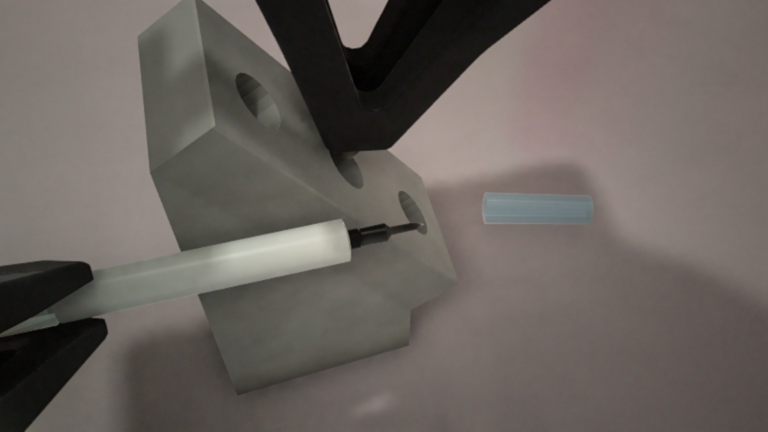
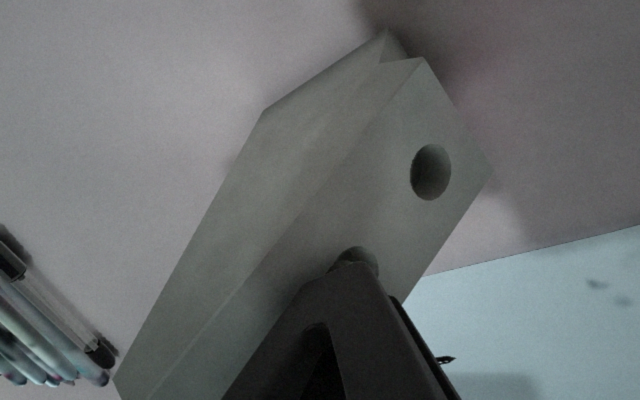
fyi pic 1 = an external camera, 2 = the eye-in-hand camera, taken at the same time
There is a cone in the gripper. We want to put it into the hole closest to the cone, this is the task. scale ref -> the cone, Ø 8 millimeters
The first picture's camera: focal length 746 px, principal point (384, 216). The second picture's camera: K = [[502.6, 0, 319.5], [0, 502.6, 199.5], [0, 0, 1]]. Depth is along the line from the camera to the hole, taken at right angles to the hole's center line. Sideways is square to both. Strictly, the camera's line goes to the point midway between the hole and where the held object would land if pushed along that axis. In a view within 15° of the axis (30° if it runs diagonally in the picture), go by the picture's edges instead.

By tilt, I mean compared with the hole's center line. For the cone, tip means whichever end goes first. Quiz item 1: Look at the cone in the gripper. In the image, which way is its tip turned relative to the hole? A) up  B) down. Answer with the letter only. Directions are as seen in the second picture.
A

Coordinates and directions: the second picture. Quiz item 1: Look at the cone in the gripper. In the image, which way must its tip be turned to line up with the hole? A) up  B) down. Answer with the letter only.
B

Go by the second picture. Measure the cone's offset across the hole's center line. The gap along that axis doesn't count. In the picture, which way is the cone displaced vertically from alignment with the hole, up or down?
Down

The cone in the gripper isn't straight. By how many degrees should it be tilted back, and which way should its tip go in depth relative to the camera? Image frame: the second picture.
3°, tip toward the camera

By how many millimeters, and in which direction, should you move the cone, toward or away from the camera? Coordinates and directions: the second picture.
4 mm away from the camera
